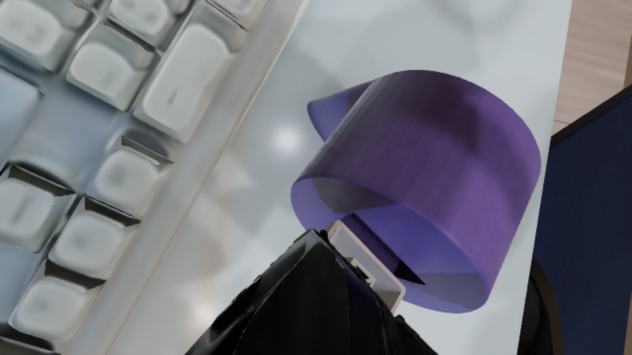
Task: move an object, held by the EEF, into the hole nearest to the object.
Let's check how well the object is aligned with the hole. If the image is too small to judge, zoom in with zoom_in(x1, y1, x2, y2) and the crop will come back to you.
zoom_in(270, 130, 470, 330)
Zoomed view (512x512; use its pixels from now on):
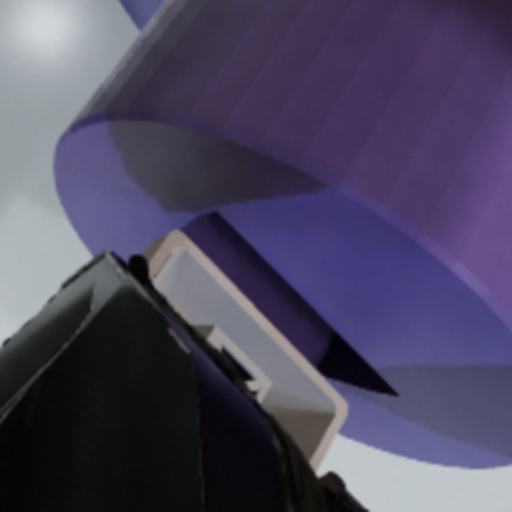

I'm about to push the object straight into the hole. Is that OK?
No. Swing the object's tail end 3° further from the camera, pivoting on its leading end. Move the object 2.4 mm to the right and 1.6 mm nearer to the camera. Then slide it straight in.

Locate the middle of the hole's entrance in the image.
(276, 307)

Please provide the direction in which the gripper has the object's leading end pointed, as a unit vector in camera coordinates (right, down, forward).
[0.53, -0.70, 0.48]

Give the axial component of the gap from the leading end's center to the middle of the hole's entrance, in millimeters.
2.4 mm

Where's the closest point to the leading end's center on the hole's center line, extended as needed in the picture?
(263, 329)

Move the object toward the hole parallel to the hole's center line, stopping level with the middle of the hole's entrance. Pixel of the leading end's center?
(248, 297)

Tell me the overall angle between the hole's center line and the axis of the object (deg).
3°
